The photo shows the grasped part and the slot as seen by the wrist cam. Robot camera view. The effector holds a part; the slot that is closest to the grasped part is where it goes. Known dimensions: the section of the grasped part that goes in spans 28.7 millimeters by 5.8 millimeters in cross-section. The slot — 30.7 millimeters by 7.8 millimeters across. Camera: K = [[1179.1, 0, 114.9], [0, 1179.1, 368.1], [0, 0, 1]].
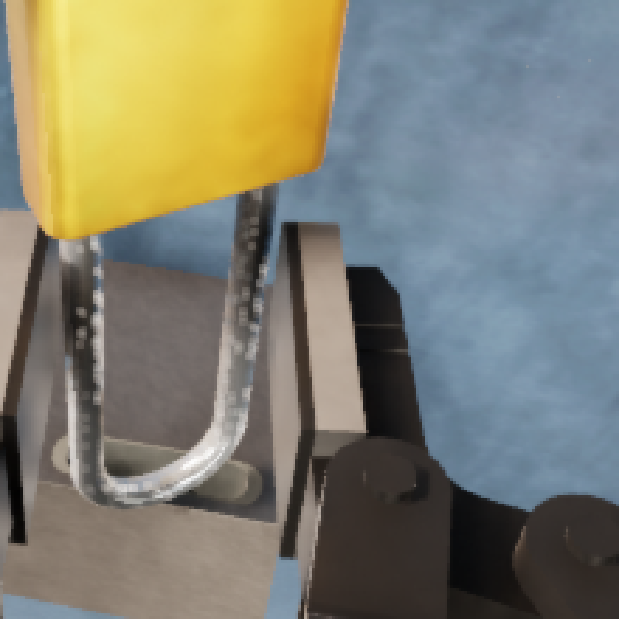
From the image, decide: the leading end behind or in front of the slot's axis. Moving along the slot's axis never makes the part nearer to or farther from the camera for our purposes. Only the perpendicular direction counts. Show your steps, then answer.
Leading end at (157, 496), slot at (156, 467)
Gap along the axis ≈ 2.3 mm
Pushed straight in, it lands at (156, 504)
Its miss has a component of 37.6 px toward the viewer
Scale that way ≈ 4.89 px/mm
Offset = 37.6 / 4.89 = 7.7 mm
Answer: In front
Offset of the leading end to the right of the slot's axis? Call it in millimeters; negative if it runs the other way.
0.4
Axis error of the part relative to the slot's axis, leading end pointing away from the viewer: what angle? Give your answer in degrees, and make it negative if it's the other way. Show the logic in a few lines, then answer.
Leading end at (157, 496)
50 mm back along its center line: (162, 272)
If it were straight, that would be at (170, 269)
The difference has a component of 4.1 px toward the viewer
At about 5.28 px/mm, that's 4.1 / 5.28 = 0.8 mm
Its rear end leans asin(0.8 / 50) = 1° that way, so its leading end points away from the viewer
Answer: 1
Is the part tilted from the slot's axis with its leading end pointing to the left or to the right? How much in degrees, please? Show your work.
Leading end at (157, 496)
50 mm back along its center line: (162, 272)
If it were straight, that would be at (170, 269)
The difference has a component of 7.4 px to the left
At about 7.71 px/mm, that's 7.4 / 7.71 = 1.0 mm
Its rear end leans asin(1.0 / 50) = 1° that way, so its leading end points to the right
Answer: 1° right
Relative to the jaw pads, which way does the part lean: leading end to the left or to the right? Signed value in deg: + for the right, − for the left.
1
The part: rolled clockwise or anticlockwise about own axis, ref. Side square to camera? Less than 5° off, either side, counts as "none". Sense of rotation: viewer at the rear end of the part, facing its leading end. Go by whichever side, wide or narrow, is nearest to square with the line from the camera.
Anticlockwise
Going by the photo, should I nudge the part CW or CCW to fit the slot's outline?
Nudge it 35° CW.
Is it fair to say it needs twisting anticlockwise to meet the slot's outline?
No
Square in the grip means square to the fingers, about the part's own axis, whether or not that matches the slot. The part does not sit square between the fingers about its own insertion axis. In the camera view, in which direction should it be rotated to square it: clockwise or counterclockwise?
Clockwise
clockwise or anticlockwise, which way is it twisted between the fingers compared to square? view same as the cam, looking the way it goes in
anticlockwise
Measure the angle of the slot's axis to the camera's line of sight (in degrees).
37
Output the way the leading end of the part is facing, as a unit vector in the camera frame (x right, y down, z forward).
[0.01, 0.66, 0.75]
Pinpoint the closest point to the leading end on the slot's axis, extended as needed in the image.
(157, 458)
